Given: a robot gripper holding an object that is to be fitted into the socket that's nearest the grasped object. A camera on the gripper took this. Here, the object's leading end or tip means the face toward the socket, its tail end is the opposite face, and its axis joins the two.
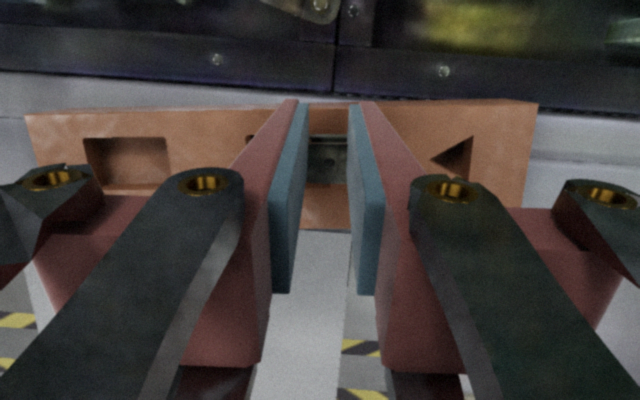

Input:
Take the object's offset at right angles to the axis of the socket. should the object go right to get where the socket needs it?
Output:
no

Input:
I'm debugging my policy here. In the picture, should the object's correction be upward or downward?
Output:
Downward

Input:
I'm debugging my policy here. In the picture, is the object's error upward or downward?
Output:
Upward

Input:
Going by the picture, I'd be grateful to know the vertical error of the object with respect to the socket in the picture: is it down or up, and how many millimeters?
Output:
Up, 3.6 mm

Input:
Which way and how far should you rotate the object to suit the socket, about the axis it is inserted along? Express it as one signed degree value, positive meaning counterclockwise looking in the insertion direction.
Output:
+2°

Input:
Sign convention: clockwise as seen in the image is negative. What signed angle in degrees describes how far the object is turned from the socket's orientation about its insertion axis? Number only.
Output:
-2

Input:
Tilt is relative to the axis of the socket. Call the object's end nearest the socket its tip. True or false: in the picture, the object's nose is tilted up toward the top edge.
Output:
True

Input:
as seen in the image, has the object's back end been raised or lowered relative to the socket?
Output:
it's been lowered.

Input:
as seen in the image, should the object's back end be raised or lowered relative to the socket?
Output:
it should be raised.
